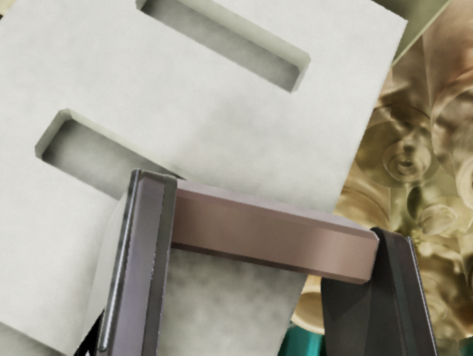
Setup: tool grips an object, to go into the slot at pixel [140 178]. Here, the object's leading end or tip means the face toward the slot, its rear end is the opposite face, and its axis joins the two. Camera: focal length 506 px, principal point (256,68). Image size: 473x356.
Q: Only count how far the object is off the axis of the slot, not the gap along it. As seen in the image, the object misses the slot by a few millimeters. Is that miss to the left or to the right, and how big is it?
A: To the right, 21.1 mm

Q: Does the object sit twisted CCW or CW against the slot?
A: It sits twisted 15° CCW.

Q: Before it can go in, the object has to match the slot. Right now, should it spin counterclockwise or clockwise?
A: clockwise

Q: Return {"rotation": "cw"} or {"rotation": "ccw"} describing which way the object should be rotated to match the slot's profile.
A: {"rotation": "cw"}

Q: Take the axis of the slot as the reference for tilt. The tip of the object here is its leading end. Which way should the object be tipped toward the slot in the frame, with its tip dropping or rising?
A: dropping

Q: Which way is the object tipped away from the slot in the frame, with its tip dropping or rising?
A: rising

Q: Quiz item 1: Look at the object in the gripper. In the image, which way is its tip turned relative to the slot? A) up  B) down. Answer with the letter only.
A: A

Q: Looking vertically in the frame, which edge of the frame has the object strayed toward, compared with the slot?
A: The bottom edge

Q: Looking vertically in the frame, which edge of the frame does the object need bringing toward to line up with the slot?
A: The top edge

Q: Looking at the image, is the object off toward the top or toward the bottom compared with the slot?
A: It's off toward the bottom of the image.

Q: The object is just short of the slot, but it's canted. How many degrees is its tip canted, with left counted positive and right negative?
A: +5°

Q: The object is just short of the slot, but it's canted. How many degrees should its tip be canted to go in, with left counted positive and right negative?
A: -5°

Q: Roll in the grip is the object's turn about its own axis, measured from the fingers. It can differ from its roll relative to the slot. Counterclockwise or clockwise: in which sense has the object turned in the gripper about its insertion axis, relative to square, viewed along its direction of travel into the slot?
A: Counterclockwise
